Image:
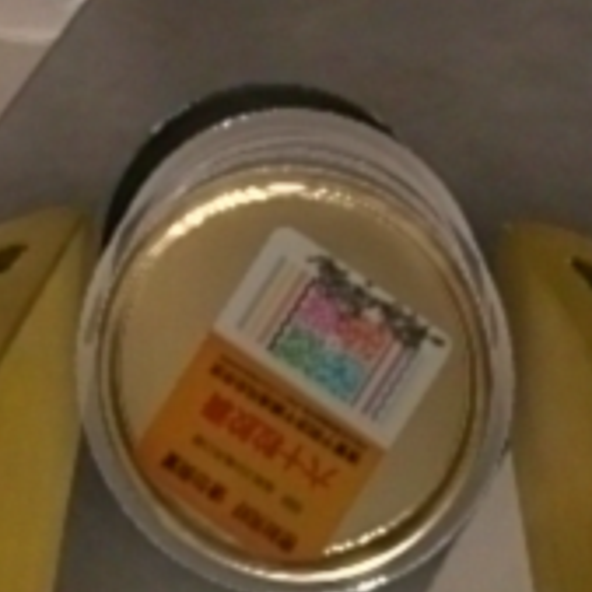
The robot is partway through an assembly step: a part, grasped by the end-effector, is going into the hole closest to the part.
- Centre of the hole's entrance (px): (272, 279)
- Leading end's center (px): (294, 298)
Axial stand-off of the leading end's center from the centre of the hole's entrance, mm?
Unclear from nearly end-on: about 5 to 18 mm. A side view would settle it.
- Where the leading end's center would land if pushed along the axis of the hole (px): (293, 282)
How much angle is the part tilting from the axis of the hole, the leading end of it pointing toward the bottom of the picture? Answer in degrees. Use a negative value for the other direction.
-10
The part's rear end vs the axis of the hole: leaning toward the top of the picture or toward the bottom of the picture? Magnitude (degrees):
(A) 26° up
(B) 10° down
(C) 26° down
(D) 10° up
B
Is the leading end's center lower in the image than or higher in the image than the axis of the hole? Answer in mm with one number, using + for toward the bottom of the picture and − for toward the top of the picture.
+0.3
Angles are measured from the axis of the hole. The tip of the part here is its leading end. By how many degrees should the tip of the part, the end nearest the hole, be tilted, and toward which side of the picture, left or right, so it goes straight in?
2° to the left
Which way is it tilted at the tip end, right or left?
right
